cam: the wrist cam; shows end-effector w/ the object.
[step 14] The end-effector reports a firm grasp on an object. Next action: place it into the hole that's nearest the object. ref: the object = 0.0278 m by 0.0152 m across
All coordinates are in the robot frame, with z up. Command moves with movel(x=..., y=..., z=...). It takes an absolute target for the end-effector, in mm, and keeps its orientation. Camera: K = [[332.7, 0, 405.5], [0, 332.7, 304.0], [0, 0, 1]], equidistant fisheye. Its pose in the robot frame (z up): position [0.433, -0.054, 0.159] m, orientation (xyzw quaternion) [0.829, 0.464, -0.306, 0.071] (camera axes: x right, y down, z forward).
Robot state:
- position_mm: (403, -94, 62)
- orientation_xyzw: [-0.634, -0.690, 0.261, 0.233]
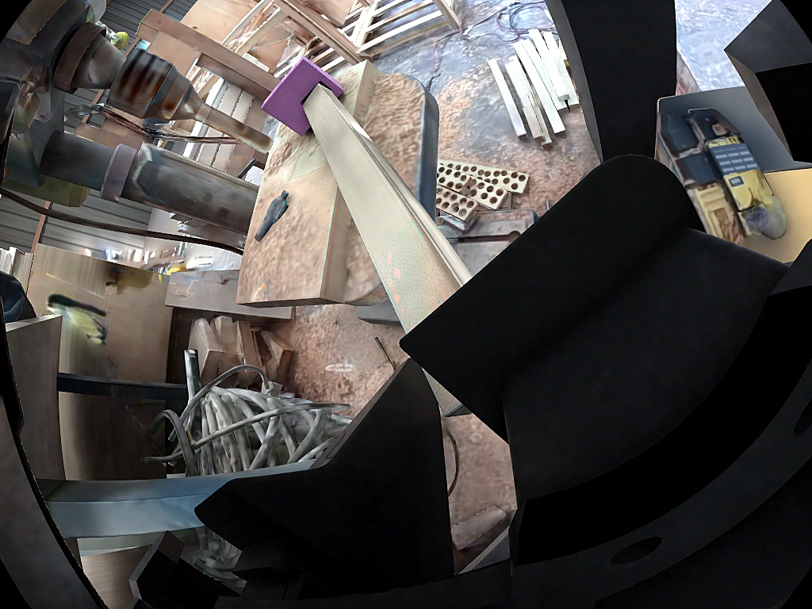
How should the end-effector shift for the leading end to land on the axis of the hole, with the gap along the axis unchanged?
movel(x=403, y=-94, z=62)
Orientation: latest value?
[-0.634, -0.690, 0.261, 0.233]
